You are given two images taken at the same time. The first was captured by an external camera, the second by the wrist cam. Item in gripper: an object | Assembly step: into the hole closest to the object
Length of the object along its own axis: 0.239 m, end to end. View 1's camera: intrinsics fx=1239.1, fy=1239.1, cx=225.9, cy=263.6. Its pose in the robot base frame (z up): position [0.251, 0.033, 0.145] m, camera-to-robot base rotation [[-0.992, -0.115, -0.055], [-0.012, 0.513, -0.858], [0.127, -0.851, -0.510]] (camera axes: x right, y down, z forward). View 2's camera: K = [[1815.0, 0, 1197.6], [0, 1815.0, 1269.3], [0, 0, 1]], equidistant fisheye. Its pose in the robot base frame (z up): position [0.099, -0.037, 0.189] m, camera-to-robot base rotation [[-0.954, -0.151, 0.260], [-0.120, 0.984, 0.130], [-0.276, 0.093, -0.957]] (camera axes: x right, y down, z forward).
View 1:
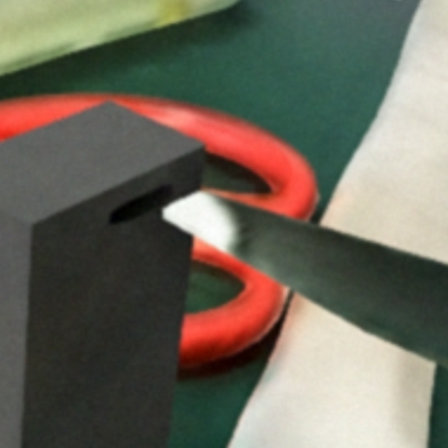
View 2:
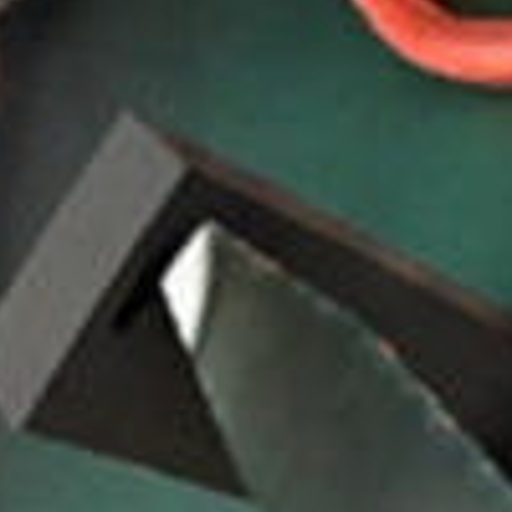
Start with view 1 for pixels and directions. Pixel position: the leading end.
(182, 203)
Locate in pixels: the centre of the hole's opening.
(141, 205)
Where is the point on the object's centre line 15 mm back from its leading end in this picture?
(278, 244)
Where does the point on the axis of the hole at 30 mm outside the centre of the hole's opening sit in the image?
(340, 303)
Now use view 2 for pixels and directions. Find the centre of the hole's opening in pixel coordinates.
(148, 283)
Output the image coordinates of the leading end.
(188, 254)
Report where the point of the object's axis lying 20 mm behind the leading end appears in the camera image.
(262, 335)
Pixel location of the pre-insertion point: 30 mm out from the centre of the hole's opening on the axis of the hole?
(270, 414)
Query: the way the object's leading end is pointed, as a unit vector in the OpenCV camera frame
[-0.68, -0.71, 0.18]
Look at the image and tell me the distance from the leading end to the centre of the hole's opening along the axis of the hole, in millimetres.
2.7 mm
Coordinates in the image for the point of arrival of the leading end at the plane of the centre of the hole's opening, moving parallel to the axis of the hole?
(178, 244)
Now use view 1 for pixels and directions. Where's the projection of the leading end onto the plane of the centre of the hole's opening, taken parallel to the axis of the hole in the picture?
(166, 195)
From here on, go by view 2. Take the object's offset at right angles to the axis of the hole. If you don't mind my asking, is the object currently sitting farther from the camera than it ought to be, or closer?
closer
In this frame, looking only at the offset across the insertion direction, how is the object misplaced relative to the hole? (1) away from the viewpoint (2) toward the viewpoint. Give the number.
2
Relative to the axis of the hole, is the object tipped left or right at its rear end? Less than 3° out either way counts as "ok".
ok
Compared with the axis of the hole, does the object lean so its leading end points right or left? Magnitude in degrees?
Right, 1.1°
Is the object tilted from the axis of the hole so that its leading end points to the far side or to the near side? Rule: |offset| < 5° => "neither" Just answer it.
neither
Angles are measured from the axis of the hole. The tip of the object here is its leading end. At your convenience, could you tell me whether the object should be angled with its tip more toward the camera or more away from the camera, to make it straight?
Toward
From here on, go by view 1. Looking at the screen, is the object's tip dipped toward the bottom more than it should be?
Yes
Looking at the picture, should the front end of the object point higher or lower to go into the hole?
higher
